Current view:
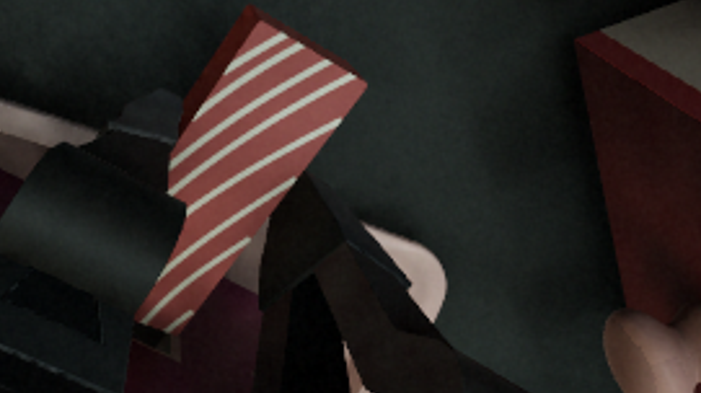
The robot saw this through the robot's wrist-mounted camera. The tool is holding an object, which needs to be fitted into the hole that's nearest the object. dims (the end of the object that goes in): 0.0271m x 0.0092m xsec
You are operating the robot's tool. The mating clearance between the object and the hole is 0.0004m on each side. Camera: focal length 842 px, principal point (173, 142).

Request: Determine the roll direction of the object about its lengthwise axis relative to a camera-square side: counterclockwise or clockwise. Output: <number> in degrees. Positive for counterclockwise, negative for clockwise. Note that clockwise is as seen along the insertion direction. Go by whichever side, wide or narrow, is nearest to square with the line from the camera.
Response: 27.8

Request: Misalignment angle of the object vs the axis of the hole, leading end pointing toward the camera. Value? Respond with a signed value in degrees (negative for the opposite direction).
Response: -0.4

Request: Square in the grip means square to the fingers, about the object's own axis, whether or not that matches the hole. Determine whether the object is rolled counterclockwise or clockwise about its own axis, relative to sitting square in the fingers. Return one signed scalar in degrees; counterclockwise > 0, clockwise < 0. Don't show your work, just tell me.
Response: 10.2

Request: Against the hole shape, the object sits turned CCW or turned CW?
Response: CCW

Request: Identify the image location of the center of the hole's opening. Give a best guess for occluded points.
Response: (117, 317)

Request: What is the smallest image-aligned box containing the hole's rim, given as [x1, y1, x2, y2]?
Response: [60, 279, 171, 355]

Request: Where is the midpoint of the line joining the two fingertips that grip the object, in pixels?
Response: (224, 157)

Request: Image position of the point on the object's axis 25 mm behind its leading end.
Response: (181, 223)

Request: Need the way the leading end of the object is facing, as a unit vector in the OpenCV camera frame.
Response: [-0.52, 0.77, 0.36]

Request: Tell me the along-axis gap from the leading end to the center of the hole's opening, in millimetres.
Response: 3.0 mm

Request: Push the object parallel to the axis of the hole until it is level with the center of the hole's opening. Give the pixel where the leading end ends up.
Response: (117, 314)
